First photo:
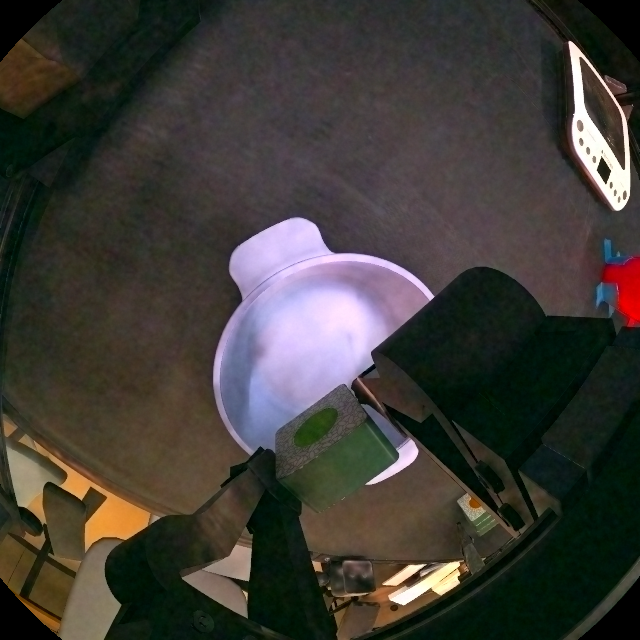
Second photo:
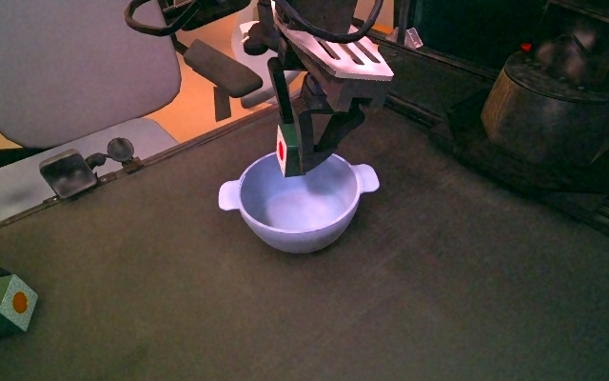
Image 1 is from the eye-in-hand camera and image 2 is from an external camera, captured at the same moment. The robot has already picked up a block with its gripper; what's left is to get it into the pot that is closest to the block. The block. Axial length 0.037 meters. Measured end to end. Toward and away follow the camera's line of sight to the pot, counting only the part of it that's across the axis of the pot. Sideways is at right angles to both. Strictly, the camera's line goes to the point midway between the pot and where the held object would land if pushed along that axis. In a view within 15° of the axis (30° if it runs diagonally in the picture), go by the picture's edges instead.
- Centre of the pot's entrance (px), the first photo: (344, 386)
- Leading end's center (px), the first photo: (323, 424)
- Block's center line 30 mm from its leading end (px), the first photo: (336, 460)
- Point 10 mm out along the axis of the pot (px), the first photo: (350, 397)
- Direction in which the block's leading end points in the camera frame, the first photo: [-0.14, -0.09, 0.99]
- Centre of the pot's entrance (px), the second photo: (297, 184)
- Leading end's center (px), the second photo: (290, 165)
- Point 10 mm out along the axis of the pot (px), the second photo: (296, 177)
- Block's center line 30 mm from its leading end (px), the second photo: (292, 140)
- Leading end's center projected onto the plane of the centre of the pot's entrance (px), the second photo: (291, 174)
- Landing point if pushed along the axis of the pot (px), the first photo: (318, 409)
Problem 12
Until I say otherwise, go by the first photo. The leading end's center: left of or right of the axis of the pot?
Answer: Left
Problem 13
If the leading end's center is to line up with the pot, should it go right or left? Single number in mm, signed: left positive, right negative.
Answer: -15.6
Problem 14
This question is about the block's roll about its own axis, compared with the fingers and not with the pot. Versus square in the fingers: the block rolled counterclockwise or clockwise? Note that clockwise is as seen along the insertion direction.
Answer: Clockwise
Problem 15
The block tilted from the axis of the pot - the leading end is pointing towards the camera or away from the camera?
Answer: Away
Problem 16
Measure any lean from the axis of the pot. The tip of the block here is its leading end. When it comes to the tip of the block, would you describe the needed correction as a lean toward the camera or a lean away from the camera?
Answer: Toward
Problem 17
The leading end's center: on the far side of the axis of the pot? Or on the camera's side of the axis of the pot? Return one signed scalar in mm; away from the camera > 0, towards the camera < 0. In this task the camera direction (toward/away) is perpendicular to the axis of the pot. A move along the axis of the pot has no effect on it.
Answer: 6.0
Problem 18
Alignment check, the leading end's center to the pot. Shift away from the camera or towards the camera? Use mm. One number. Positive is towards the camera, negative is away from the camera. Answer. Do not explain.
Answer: 6.0
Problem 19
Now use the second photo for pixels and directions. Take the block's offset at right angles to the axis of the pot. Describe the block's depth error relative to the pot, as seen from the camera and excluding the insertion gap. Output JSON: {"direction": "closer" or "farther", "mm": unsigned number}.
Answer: {"direction": "farther", "mm": 16.0}
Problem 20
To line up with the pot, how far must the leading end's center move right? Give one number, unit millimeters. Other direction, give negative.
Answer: 4.8
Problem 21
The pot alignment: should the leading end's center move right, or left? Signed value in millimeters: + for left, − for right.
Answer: -4.8
